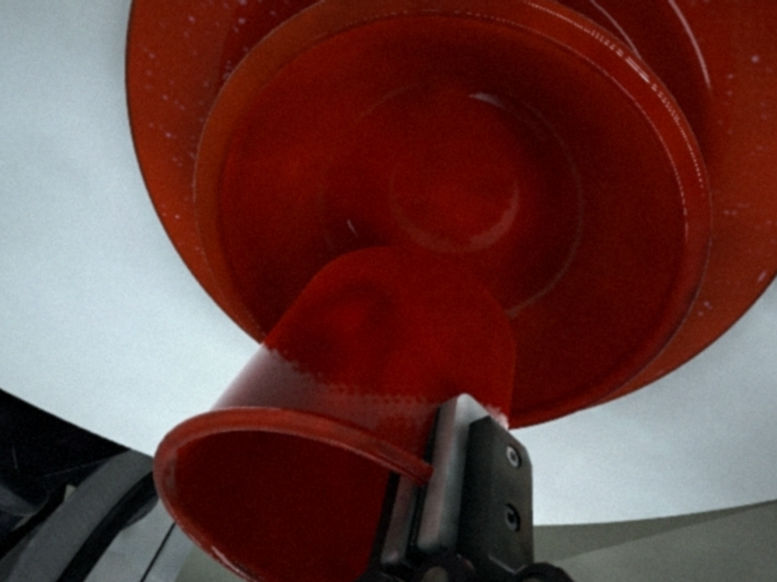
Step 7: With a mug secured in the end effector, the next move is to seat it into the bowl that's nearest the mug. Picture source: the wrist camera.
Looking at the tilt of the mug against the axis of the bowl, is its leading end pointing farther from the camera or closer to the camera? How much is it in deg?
farther, 1.4°

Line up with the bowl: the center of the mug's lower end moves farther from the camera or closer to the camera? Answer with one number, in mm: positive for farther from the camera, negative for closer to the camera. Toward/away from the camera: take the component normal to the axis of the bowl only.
-27

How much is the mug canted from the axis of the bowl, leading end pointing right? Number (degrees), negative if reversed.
4.0

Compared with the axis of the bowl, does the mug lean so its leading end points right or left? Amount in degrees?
right, 4.0°

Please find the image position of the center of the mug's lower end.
(405, 339)

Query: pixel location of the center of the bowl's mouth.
(428, 274)

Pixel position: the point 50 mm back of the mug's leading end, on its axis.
(362, 447)

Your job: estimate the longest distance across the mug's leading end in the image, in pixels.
216 px

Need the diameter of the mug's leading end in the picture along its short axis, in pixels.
160 px

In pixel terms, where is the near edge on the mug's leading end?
(431, 251)

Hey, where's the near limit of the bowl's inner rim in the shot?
(502, 22)

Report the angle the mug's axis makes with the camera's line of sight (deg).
42.6°

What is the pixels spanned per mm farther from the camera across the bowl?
2.4

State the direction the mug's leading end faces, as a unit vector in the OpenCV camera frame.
[0.25, -0.62, 0.74]

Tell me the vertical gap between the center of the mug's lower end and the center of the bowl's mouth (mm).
5 mm

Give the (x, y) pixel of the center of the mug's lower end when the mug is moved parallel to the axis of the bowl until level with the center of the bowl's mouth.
(408, 330)
